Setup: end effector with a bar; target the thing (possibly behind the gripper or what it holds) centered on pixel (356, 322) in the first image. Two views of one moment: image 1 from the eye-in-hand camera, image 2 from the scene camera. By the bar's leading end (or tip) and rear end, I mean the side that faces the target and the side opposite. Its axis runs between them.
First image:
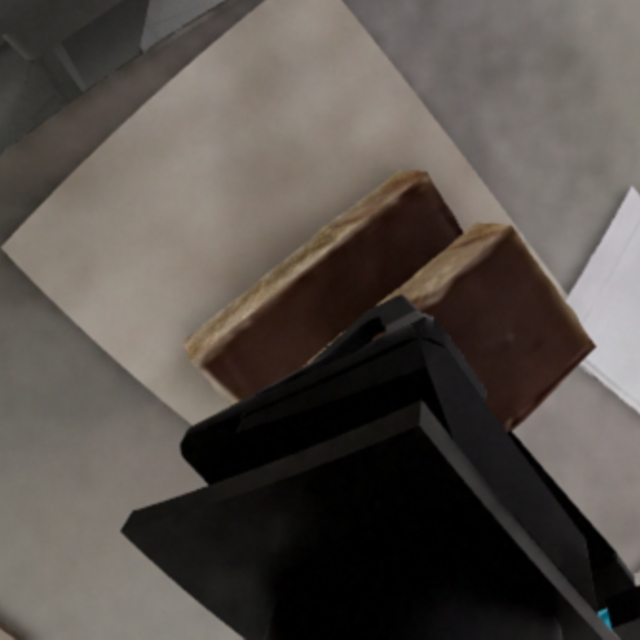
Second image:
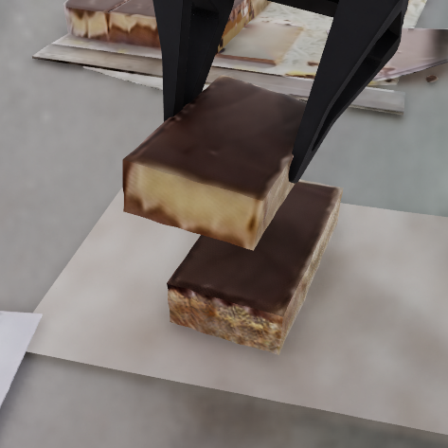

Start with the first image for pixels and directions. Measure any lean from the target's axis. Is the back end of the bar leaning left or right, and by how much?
Left, 5°

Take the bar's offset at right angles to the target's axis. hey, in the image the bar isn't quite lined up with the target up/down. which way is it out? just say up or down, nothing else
down

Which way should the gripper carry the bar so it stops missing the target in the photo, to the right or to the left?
It should carry it to the left.

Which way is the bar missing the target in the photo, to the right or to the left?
It's missing it to the right.

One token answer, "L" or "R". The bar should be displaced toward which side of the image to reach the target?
L

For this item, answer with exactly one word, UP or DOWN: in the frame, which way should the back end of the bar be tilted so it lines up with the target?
DOWN

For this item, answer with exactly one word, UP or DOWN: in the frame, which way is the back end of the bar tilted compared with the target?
UP
